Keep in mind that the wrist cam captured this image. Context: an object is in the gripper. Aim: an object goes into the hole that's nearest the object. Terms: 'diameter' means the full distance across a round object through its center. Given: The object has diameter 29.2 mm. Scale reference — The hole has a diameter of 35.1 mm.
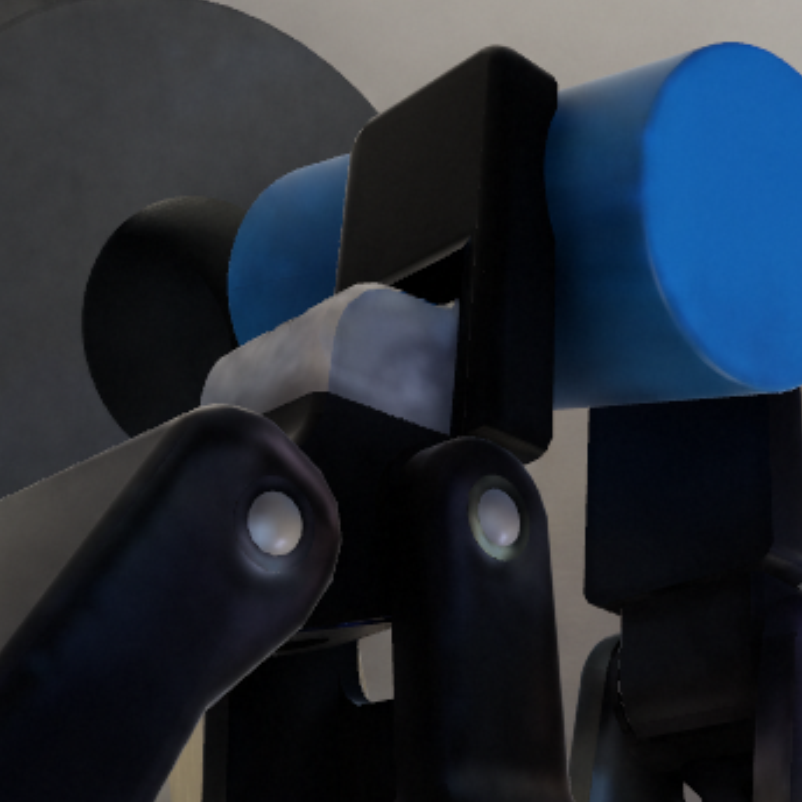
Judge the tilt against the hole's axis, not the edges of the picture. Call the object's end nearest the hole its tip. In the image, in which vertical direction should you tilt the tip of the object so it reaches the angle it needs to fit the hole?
Down

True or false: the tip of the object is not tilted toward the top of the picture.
False

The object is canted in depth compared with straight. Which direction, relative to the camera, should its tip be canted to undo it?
Toward the camera

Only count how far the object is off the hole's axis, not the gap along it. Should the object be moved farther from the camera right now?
Yes

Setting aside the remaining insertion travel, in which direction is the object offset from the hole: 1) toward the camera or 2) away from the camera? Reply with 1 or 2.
1
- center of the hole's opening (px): x=210, y=332
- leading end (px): x=339, y=294
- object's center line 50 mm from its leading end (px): x=675, y=231
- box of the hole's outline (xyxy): [82, 197, 323, 473]
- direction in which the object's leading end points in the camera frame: [-0.66, 0.13, 0.74]
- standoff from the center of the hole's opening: 29 mm
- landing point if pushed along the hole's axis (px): x=200, y=335
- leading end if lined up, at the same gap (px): x=349, y=292
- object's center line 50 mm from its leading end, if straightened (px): x=681, y=194
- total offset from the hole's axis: 2 mm
